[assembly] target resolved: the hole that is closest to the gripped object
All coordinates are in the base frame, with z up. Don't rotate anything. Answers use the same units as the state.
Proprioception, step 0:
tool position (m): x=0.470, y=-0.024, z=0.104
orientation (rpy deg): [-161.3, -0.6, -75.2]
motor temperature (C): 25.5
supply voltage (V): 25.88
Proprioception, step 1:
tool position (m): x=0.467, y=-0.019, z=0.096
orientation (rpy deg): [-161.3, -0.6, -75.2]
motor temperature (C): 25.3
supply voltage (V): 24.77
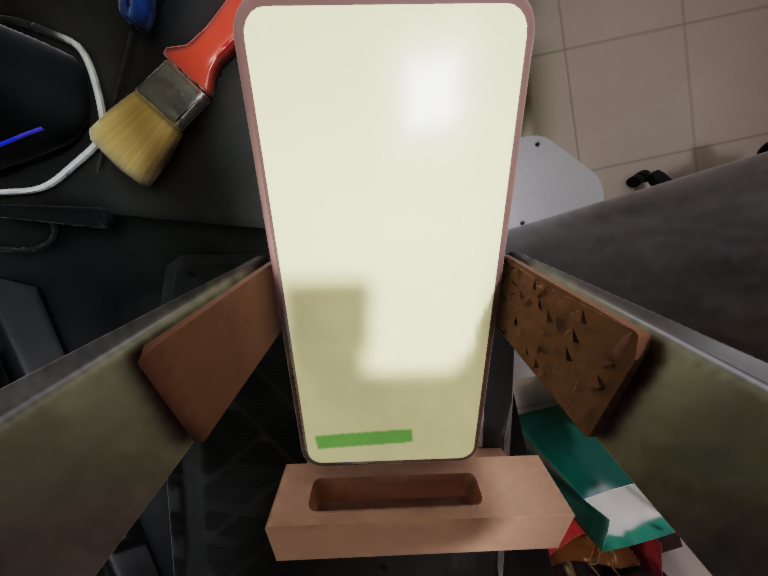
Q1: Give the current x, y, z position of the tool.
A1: x=0.467, y=-0.019, z=0.096
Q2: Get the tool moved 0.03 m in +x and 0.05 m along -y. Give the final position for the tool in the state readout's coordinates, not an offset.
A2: x=0.497, y=-0.069, z=0.096
